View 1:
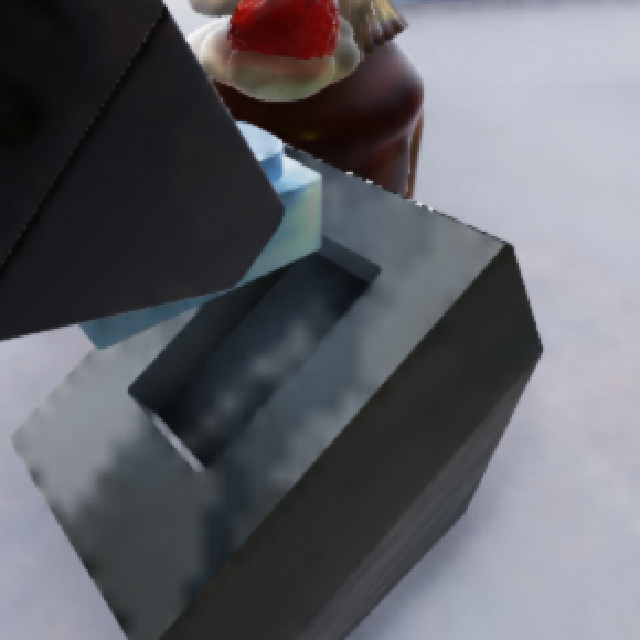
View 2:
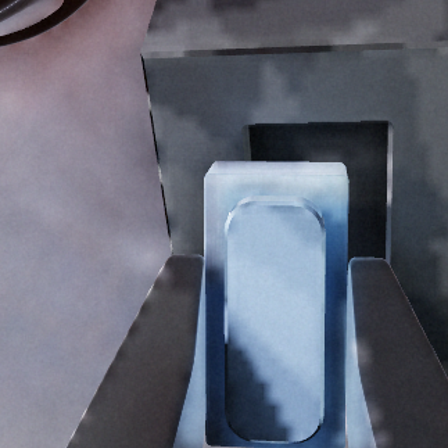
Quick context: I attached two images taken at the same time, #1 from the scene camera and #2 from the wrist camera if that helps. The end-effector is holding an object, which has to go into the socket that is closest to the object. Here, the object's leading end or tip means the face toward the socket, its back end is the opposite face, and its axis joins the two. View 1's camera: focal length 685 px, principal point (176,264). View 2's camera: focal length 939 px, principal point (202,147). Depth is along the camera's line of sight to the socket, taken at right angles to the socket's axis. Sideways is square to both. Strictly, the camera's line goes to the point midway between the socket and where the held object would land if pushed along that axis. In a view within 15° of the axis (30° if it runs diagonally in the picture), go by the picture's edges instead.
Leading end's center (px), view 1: (184,265)
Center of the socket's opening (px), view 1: (247,333)
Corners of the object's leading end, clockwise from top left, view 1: (43,282), (248,198), (324,247), (99,352)
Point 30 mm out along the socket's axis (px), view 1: (121,194)
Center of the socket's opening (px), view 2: (320,229)
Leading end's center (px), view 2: (277,290)
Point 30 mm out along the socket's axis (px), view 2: (320,412)
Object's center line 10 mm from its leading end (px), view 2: (275,314)
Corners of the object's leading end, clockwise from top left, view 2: (211,161), (346,162), (343,417), (212,412)
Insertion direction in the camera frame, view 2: [0.10, -0.57, 0.81]
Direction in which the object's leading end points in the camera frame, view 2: [0.11, -0.11, 0.99]
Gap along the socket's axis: 12.0 mm
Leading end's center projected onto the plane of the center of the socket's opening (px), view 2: (280,227)
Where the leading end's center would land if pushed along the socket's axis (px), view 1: (226,312)
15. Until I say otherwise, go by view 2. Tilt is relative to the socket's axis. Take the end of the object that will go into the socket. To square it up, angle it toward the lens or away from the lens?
Toward the lens
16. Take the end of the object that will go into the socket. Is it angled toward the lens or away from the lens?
Away from the lens
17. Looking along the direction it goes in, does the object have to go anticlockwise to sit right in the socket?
Yes
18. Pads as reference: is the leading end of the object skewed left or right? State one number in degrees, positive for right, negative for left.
1
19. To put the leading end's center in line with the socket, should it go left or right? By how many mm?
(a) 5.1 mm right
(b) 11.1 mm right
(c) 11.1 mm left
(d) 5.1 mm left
a
